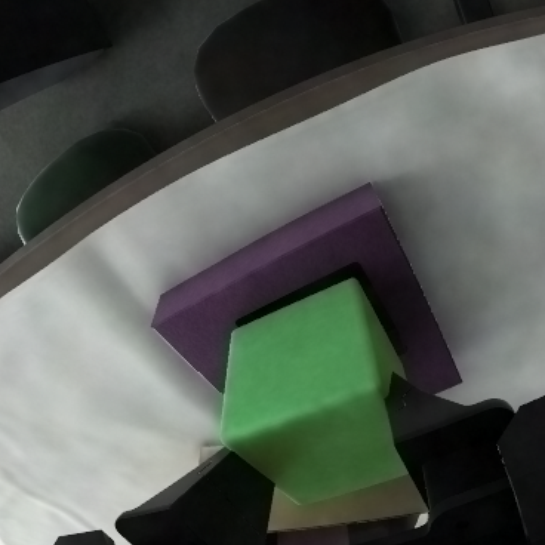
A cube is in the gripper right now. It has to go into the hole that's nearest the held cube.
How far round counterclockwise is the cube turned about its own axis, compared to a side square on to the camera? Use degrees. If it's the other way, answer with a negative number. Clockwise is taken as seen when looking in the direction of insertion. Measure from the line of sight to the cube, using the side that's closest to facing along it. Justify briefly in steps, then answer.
Across its leading end, its midline runs from (265, 370) to (381, 323)
Square to the camera, that would run from (257, 354) to (385, 341)
So it's rolled about 22° counterclockwise
Answer: 22

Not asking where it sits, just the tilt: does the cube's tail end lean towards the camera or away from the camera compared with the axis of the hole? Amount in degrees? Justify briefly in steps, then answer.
Leading end at (321, 348)
50 mm back along its center line: (330, 437)
If it were straight, that would be at (332, 437)
The difference has a component of 0.6 px towards the camera
At about 1.47 px/mm, that's 0.6 / 1.47 = 0.4 mm
Its tail end leans asin(0.4 / 50) = 0° that way
Answer: 0°

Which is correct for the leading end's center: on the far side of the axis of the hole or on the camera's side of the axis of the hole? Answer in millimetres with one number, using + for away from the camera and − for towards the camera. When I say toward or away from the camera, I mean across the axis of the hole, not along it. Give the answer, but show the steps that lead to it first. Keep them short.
Leading end at (321, 348), hole at (326, 337)
Gap along the axis ≈ 3.7 mm
Pushed straight in, it lands at (320, 342)
Its miss has a component of 4.4 px away from the camera
Scale that way ≈ 1.58 px/mm
Offset = 4.4 / 1.58 = 2.8 mm
Answer: 2.8

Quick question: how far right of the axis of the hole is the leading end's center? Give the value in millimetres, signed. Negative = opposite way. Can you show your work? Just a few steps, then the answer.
Leading end at (321, 348), hole at (326, 337)
Gap along the axis ≈ 3.7 mm
Pushed straight in, it lands at (320, 342)
Its miss has a component of 6.2 px left
Scale that way ≈ 2.16 px/mm
Offset = 6.2 / 2.16 = 2.9 mm
Answer: -2.9

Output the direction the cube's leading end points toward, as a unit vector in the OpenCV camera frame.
[-0.08, -0.64, 0.76]

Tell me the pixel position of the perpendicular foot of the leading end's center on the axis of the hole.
(326, 342)
